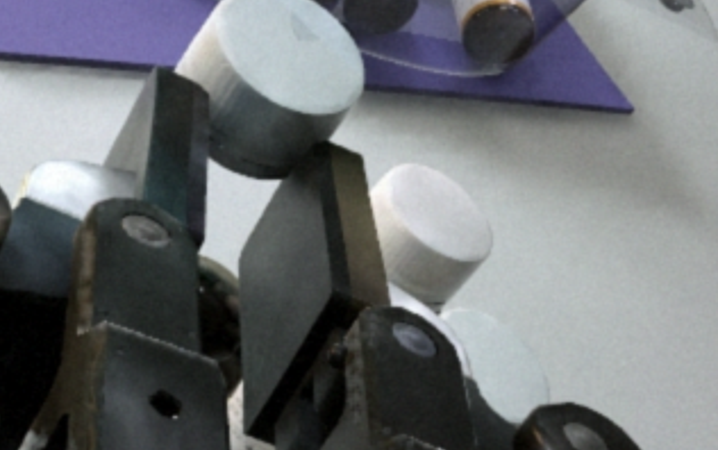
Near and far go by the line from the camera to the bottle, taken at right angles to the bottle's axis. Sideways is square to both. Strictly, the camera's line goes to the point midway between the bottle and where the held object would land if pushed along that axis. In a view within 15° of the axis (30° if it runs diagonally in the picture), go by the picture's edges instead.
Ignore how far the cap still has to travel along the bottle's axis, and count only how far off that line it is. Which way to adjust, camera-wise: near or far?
Near.
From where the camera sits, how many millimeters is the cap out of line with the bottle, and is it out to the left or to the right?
11 mm, to the left
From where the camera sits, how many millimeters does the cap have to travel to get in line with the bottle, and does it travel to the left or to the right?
11 mm, to the right
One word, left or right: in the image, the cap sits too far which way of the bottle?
left
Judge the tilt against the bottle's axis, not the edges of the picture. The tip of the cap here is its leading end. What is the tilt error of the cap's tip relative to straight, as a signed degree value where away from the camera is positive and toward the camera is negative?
+9.3°
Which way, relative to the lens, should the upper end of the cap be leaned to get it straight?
Away from the lens
